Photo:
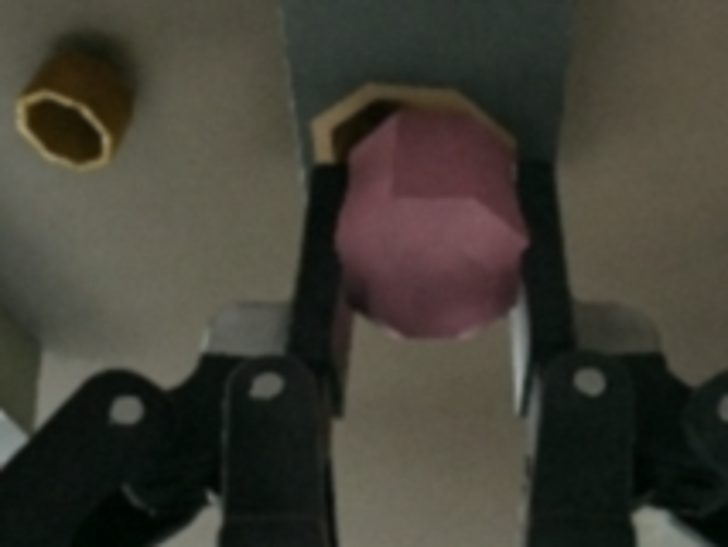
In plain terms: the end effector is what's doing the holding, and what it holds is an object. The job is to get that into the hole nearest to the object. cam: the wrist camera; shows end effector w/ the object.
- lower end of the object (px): [432, 179]
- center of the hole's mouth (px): [413, 160]
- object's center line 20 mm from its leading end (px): [432, 252]
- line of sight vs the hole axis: 48°
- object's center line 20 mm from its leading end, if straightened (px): [416, 272]

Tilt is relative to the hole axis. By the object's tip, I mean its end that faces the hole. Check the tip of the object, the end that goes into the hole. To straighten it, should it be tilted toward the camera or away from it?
Toward the camera

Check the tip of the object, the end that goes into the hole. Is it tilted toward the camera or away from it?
Away from it

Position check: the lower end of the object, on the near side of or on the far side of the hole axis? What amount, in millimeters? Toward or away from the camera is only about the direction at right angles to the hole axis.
near side, 3 mm

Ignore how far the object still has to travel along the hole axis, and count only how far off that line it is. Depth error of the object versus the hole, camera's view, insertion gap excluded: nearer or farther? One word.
nearer

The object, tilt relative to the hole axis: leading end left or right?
left

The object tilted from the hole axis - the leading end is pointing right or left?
left

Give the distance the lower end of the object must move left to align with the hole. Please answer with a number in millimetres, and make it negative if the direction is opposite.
4

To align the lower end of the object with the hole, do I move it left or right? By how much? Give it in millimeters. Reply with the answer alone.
left, 4 mm
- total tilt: 15°
